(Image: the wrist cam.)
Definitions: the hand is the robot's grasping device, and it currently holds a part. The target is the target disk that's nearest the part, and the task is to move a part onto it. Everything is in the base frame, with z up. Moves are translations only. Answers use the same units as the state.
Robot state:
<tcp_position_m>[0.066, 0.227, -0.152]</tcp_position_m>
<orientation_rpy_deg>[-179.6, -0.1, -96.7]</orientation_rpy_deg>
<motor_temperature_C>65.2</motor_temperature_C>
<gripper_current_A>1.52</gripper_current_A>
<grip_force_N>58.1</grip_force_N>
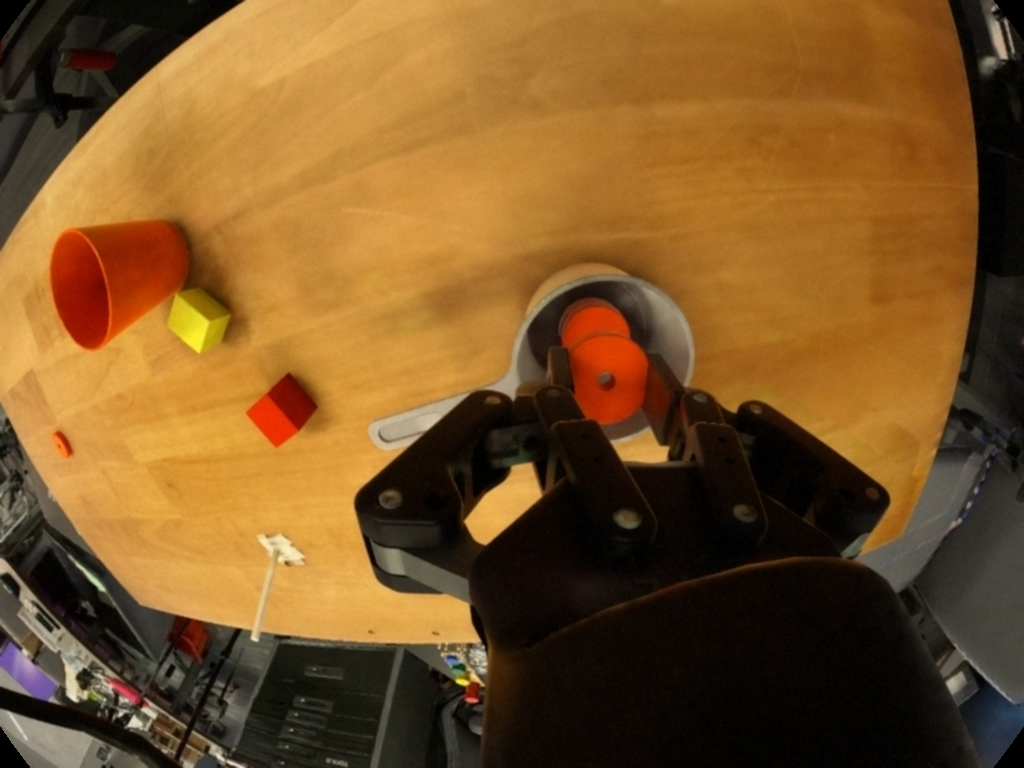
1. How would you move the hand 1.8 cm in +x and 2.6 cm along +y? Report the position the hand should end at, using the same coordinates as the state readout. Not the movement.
[0.084, 0.253, -0.152]
